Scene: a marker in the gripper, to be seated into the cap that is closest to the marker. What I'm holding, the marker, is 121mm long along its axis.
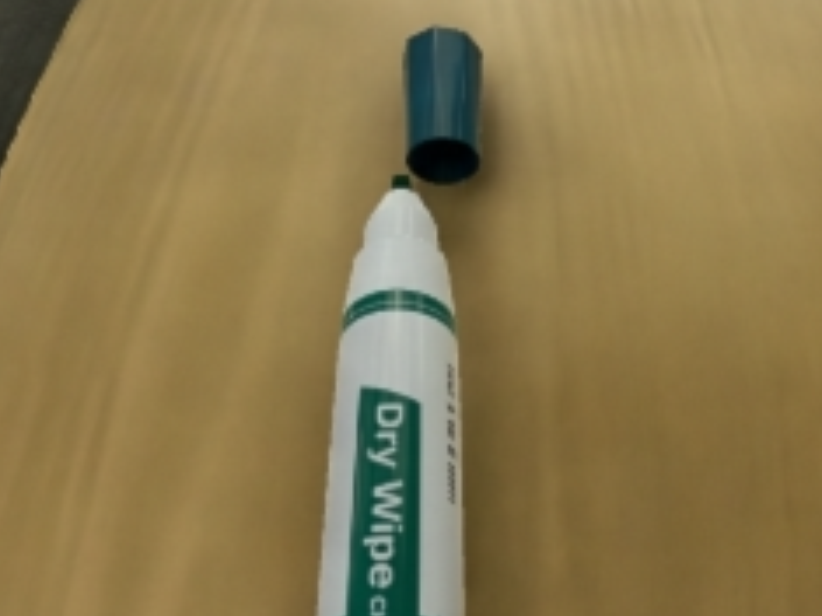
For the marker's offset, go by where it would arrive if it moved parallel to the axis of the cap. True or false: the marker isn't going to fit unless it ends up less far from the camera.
False

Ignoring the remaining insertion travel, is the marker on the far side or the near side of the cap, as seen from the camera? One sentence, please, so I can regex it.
It is on the near side.

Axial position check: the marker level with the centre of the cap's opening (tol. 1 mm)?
no
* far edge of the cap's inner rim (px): (442, 182)
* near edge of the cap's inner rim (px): (443, 139)
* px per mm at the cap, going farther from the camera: 3.4
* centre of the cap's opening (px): (442, 161)
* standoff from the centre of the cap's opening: 11.5 mm

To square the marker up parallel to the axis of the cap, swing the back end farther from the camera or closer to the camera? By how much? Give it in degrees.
farther, 9°

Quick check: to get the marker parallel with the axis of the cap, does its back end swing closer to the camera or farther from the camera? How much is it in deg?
farther, 9°
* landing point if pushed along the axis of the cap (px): (404, 137)
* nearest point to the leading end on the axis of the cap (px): (443, 204)
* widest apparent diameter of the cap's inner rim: 67 px
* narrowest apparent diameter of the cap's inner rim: 43 px
